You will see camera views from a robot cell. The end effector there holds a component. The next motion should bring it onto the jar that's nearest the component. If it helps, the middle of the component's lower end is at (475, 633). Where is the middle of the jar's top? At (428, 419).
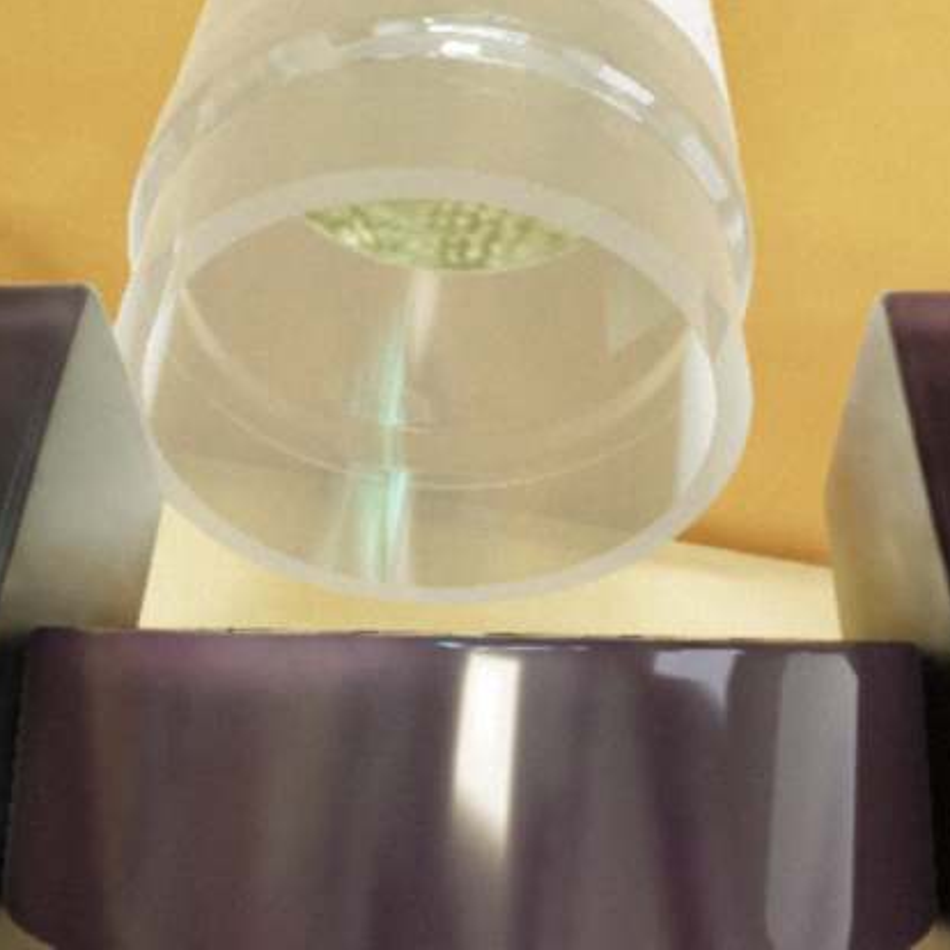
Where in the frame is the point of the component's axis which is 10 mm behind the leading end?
(471, 844)
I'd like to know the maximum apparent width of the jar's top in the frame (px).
649 px
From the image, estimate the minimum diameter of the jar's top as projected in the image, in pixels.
437 px
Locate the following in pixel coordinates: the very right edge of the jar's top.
(749, 438)
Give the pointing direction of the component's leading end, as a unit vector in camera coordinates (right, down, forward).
[0.02, -0.95, 0.30]
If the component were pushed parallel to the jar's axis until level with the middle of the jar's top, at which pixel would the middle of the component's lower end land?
(483, 425)
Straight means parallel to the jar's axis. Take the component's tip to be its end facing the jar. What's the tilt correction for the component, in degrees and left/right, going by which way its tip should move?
2° right
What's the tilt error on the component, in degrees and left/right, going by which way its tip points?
2° left
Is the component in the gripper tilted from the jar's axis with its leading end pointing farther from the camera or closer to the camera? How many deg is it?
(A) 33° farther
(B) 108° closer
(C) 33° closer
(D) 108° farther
C
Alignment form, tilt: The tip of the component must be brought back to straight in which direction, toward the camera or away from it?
The tip must be brought back 33° away from the camera.
